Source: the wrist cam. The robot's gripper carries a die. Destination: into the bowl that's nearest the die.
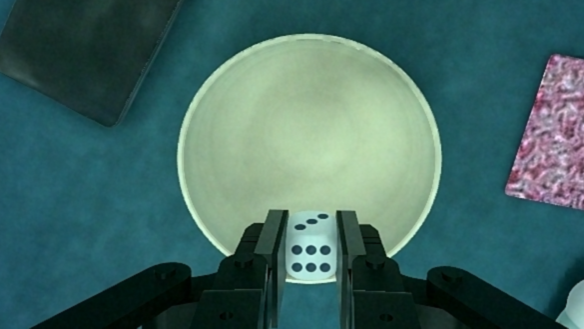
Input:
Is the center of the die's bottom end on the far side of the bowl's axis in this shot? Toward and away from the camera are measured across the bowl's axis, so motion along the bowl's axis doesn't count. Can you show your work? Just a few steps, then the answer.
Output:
Leading end at (311, 230), bowl at (310, 168)
Gap along the axis ≈ 33.1 mm
Pushed straight in, it lands at (312, 193)
Its miss has a component of 25.3 px to the far side
Scale that way ≈ 2.12 px/mm
Offset = 25.3 / 2.12 = 11.9 mm
So: yes
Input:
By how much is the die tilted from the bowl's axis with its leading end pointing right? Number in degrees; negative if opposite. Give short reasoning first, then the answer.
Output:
Leading end at (311, 230)
10 mm back along its center line: (311, 245)
If it were straight, that would be at (311, 245)
The difference has a component of 0.3 px right
At about 2.86 px/mm, that's 0.3 / 2.86 = 0.1 mm
Its back end leans asin(0.1 / 10) = 1° that way, so its leading end points left
So: -1
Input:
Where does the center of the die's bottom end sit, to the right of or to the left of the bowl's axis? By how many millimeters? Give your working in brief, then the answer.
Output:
Leading end at (311, 230), bowl at (310, 168)
Gap along the axis ≈ 33.1 mm
Pushed straight in, it lands at (312, 193)
Its miss has a component of 2.9 px right
Scale that way ≈ 2.26 px/mm
Offset = 2.9 / 2.26 = 1.3 mm
So: right, 1.3 mm
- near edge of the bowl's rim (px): (313, 39)
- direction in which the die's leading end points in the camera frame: [-0.03, -0.26, 0.97]
